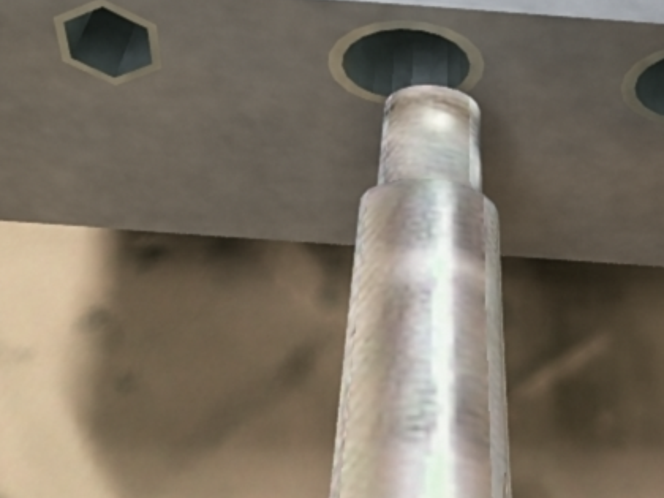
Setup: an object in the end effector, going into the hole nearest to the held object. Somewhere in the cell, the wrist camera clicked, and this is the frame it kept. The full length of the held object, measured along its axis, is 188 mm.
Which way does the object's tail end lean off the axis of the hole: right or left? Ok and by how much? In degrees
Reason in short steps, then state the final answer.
Leading end at (432, 108)
30 mm back along its center line: (425, 315)
If it were straight, that would be at (428, 309)
The difference has a component of 2.9 px left
At about 9.41 px/mm, that's 2.9 / 9.41 = 0.3 mm
Its tail end leans asin(0.3 / 30) = 1° that way, so its leading end points right
Answer: Left, 1°
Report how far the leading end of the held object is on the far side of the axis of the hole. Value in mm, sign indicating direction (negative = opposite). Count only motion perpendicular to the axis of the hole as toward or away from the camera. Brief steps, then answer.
Leading end at (432, 108), hole at (405, 65)
Gap along the axis ≈ 5.8 mm
Pushed straight in, it lands at (432, 78)
Its miss has a component of 12.0 px to the far side
Scale that way ≈ 5.46 px/mm
Offset = 12.0 / 5.46 = 2.2 mm
Answer: 2.2
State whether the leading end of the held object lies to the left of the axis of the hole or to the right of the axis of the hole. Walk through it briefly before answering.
Leading end at (432, 108), hole at (405, 65)
Gap along the axis ≈ 5.8 mm
Pushed straight in, it lands at (432, 78)
Its miss has a component of 27.3 px right
Scale that way ≈ 7.43 px/mm
Offset = 27.3 / 7.43 = 3.7 mm
Answer: Right
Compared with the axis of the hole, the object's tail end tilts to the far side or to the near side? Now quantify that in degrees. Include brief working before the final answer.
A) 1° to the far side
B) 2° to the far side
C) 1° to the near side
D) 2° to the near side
If it were straight, the object would be seen about 45° from end-on
It's seen about 47° from end-on
Its tail end leans 47 - 45 = 2° to the far side, so its leading end points to the near side
Answer: B
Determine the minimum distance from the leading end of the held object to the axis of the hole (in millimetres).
4.3 mm
